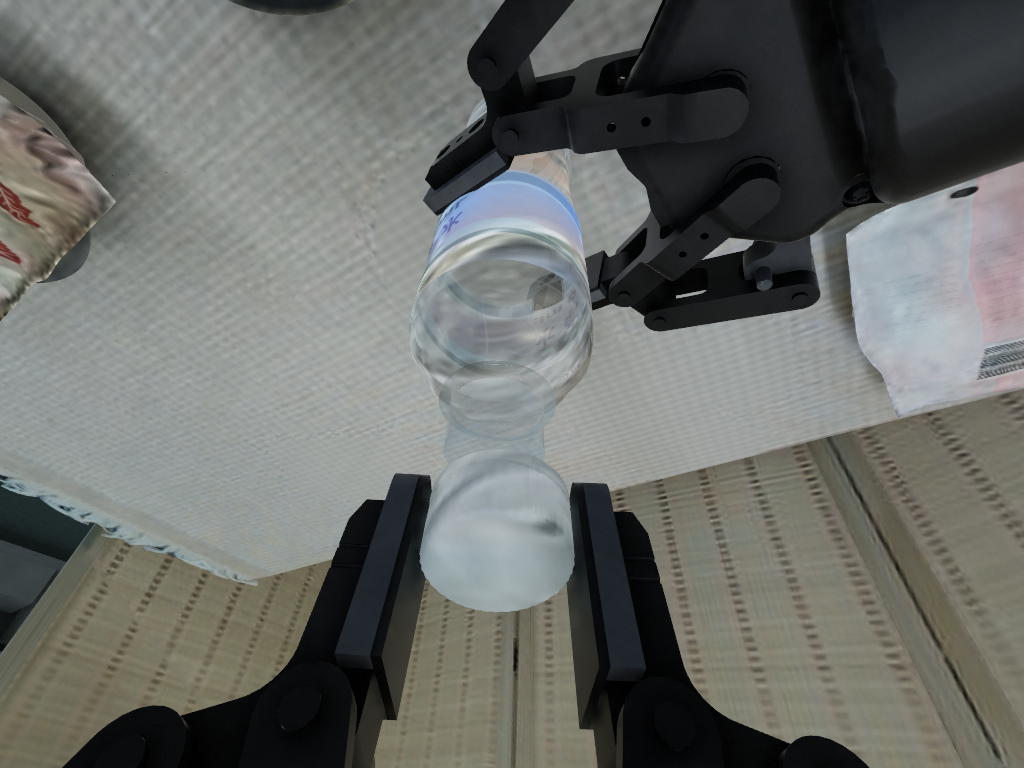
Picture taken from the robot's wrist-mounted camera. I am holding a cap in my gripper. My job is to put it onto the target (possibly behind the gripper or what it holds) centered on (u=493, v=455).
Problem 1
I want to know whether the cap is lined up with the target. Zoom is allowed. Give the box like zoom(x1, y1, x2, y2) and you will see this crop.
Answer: zoom(380, 370, 630, 620)
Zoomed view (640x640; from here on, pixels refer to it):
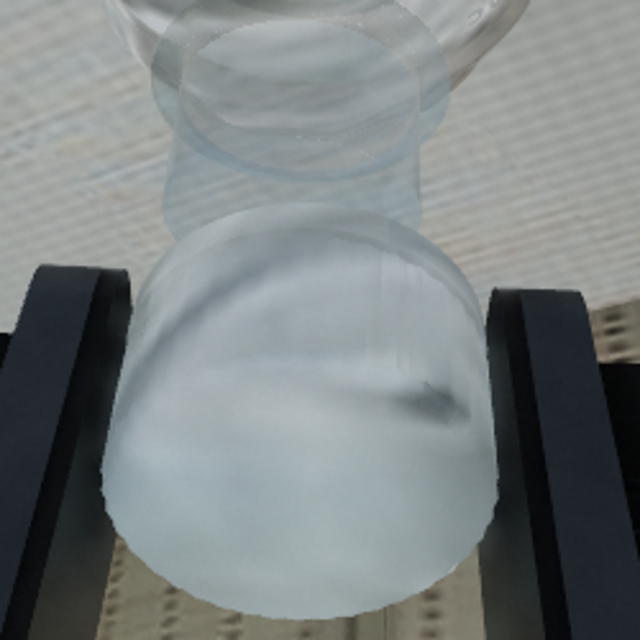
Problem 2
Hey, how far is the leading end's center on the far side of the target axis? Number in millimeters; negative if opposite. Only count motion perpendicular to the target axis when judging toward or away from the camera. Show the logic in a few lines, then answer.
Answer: Leading end at (308, 343), target at (291, 218)
Gap along the axis ≈ 14.9 mm
Pushed straight on, it lands at (316, 202)
Its miss has a component of 17.7 px closer to the camera
Scale that way ≈ 6.2 px/mm
Offset = 17.7 / 6.2 = 2.9 mm
Answer: -2.9
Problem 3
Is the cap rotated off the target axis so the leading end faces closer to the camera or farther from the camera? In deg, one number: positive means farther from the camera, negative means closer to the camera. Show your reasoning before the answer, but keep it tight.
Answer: If it were straight, the cap would be seen about 60° from end-on
It's seen about 46° from end-on
Its back end leans 60 - 46 = 14° closer to the camera, so its leading end points farther from the camera
Answer: 14
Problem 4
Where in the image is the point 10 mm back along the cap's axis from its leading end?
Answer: (304, 436)
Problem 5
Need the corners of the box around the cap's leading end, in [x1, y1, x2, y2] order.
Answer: [130, 202, 483, 463]
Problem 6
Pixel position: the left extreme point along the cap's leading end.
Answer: (128, 333)
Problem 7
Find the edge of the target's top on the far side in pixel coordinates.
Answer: (287, 289)
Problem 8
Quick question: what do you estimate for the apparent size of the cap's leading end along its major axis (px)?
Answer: 354
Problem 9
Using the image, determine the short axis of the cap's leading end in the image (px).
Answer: 260
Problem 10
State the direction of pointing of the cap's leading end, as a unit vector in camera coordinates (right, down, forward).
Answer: [0.01, -0.52, 0.86]
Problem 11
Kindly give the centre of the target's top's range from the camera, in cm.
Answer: 11.7 cm
